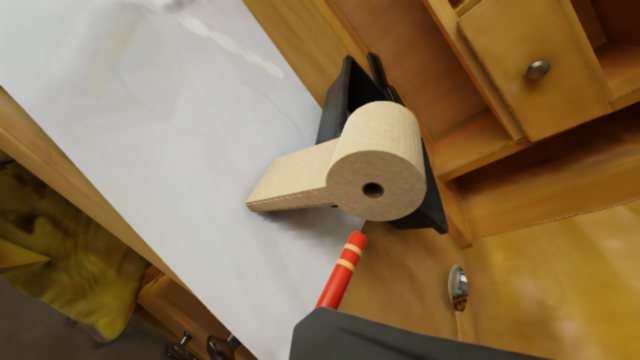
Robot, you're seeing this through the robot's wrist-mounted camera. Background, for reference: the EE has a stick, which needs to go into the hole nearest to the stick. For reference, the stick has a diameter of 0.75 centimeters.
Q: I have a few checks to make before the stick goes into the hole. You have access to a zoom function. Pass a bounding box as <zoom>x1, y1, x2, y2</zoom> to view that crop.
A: <zoom>270, 140, 460, 330</zoom>
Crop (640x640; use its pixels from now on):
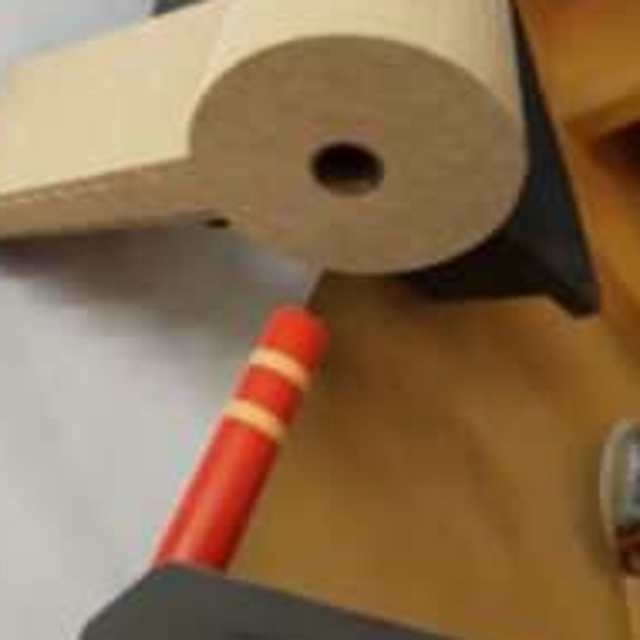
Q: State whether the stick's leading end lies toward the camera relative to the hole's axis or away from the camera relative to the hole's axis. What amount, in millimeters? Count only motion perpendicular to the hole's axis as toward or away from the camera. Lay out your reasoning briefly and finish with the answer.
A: Leading end at (303, 320), hole at (345, 169)
Gap along the axis ≈ 22.9 mm
Pushed straight in, it lands at (324, 189)
Its miss has a component of 23.1 px away from the camera
Scale that way ≈ 4.93 px/mm
Offset = 23.1 / 4.93 = 4.7 mm
=> Away, 4.7 mm
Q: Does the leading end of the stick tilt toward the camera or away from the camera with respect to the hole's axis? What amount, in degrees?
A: Toward, 8°
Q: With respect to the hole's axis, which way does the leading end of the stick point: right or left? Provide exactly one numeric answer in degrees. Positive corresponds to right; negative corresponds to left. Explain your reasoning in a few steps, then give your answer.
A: Leading end at (303, 320)
20 mm back along its center line: (233, 470)
If it were straight, that would be at (278, 478)
The difference has a component of 46.7 px left
At about 9.48 px/mm, that's 46.7 / 9.48 = 4.9 mm
Its rear end leans asin(4.9 / 20) = 14° that way, so its leading end points right
=> 14
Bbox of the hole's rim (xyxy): [313, 145, 378, 192]
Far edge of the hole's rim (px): (342, 191)
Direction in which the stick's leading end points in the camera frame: [0.48, -0.69, 0.54]
